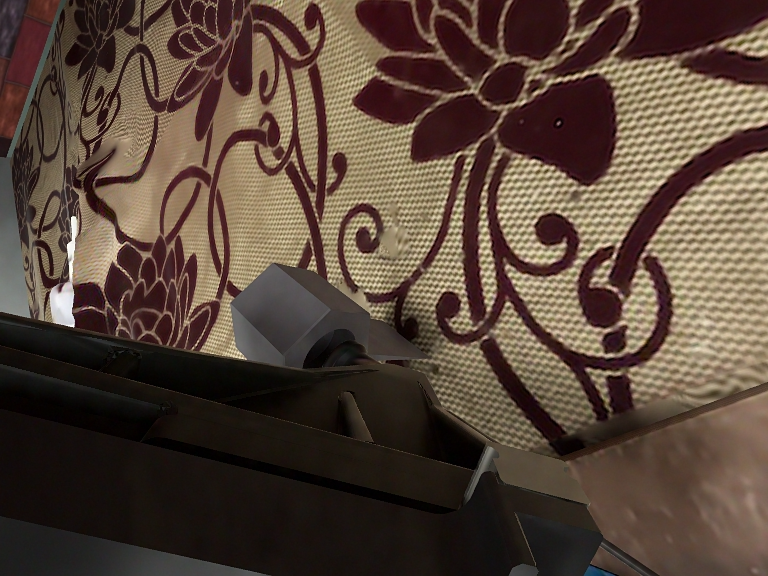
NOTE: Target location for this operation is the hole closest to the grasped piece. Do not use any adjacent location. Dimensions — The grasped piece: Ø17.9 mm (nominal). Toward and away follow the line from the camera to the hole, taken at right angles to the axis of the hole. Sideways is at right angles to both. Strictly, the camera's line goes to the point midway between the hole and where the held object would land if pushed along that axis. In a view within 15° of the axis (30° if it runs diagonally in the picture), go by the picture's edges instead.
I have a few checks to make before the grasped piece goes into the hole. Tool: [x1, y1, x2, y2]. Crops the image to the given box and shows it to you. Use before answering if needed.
[280, 310, 400, 430]
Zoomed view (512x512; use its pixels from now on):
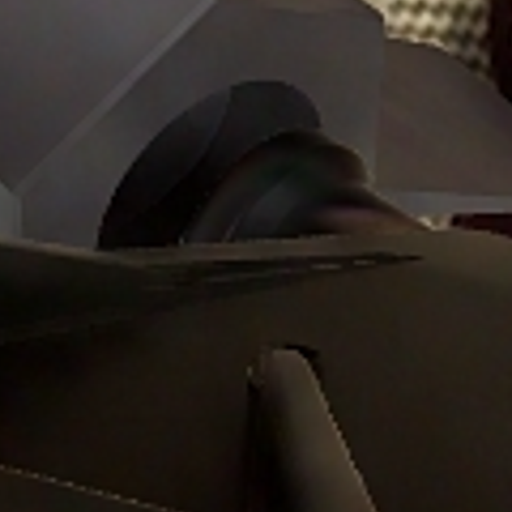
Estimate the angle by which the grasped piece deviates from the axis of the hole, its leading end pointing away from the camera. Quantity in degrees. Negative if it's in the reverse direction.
-3
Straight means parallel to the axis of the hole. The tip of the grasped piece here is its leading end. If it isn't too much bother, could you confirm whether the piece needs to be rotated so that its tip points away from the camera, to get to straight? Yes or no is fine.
Yes
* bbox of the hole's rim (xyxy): [95, 80, 321, 319]
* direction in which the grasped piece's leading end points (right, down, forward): [-0.76, -0.40, 0.51]
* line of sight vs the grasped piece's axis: 59 deg
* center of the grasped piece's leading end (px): (253, 228)
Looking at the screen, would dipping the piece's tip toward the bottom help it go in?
No
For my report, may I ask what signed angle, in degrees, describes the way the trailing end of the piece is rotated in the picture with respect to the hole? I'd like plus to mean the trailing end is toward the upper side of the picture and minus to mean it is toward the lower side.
+7°
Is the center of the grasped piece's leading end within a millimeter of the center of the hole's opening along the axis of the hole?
no
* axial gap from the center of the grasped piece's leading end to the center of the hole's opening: 4.7 mm
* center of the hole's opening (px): (213, 201)
